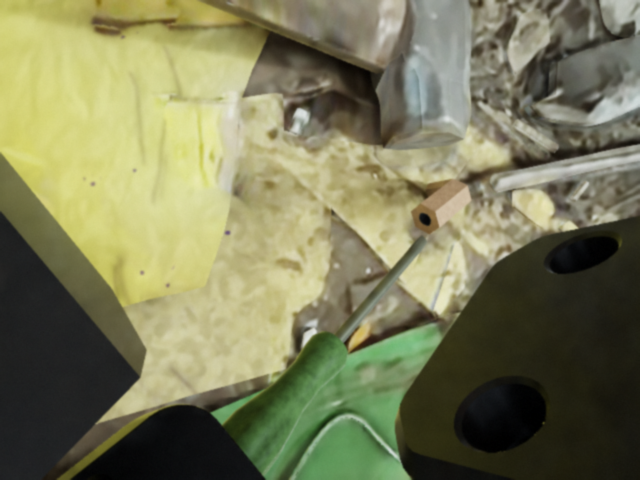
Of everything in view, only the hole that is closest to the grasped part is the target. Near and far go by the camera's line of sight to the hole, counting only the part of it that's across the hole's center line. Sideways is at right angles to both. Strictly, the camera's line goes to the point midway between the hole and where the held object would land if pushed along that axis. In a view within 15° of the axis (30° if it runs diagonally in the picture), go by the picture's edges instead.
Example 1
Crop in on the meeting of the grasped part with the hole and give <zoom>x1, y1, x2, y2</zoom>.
<zoom>390, 190, 490, 290</zoom>
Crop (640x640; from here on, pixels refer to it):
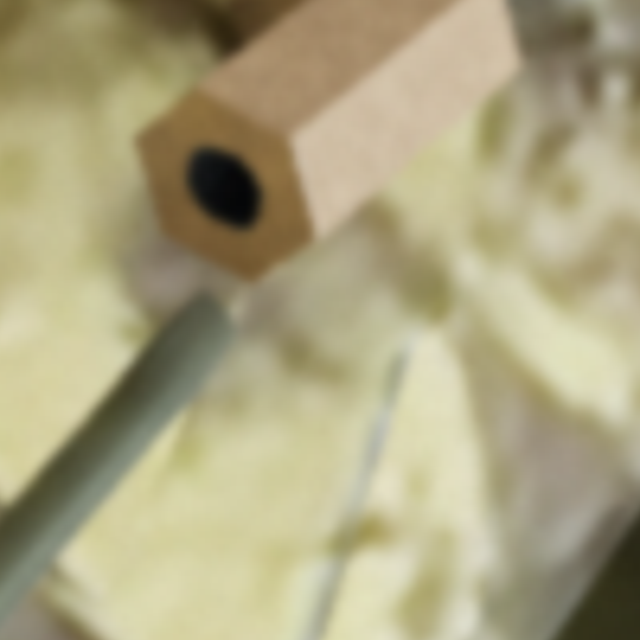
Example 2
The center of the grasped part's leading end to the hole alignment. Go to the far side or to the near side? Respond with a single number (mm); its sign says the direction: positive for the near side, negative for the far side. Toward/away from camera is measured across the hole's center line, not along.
-1.0
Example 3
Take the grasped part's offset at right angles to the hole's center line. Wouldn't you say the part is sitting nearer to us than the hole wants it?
Yes
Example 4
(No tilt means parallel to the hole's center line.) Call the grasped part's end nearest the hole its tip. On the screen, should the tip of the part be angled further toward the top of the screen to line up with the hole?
No
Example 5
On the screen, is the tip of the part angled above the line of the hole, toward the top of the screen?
Yes
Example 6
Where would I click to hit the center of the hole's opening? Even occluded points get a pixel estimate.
[223, 187]
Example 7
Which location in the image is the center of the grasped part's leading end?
[221, 311]
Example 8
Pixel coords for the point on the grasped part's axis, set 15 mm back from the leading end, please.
[120, 428]
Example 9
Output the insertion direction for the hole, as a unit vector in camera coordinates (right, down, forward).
[0.69, -0.48, 0.55]
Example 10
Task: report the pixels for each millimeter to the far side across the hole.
9.7
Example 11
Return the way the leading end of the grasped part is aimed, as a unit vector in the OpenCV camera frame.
[0.60, -0.54, 0.59]
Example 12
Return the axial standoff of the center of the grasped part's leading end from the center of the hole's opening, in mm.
9.5
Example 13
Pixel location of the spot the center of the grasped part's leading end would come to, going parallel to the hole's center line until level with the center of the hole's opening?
[292, 251]
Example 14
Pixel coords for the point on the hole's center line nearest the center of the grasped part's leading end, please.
[151, 246]
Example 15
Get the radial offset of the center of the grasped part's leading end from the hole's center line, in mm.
6.9
